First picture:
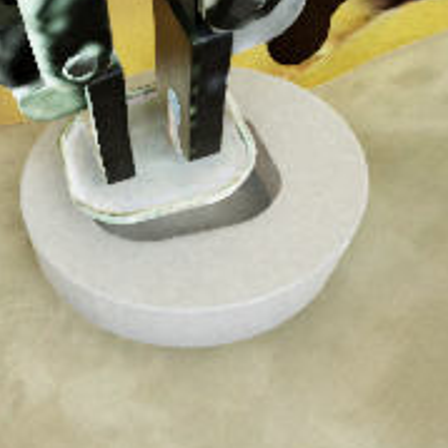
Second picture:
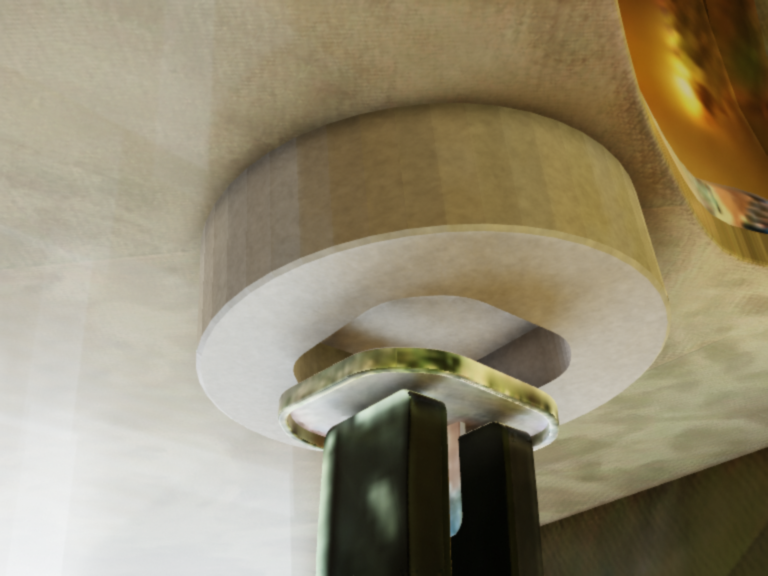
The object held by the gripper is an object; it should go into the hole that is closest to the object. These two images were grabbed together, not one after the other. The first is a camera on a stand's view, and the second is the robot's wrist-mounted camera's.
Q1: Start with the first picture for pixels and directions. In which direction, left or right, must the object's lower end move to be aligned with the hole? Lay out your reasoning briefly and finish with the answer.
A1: Leading end at [148, 152], hole at [171, 171]
Gap along the axis ≈ 8.9 mm
Pushed straight in, it lands at [149, 174]
Its miss has a component of 22.7 px left
Scale that way ≈ 4.34 px/mm
Offset = 22.7 / 4.34 = 5.2 mm
So: Right

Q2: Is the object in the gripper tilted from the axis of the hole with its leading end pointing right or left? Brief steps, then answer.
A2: Leading end at [148, 152]
10 mm back along its center line: [146, 128]
If it were straight, that would be at [148, 124]
The difference has a component of 1.4 px left
At about 4.81 px/mm, that's 1.4 / 4.81 = 0.3 mm
Its back end leans asin(0.3 / 10) = 2° that way, so its leading end points right
So: Right

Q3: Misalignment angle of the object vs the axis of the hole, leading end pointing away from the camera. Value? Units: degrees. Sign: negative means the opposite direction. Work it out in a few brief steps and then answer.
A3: If it were straight, the object would be seen about 40° from end-on
It's seen about 34° from end-on
Its back end leans 40 - 34 = 6° closer to the camera, so its leading end points farther from the camera
So: +6
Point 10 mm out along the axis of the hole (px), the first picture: [172, 145]
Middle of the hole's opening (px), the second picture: [434, 368]
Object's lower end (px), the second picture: [419, 408]
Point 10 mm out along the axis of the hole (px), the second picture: [441, 423]
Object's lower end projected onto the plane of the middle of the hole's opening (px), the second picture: [413, 358]
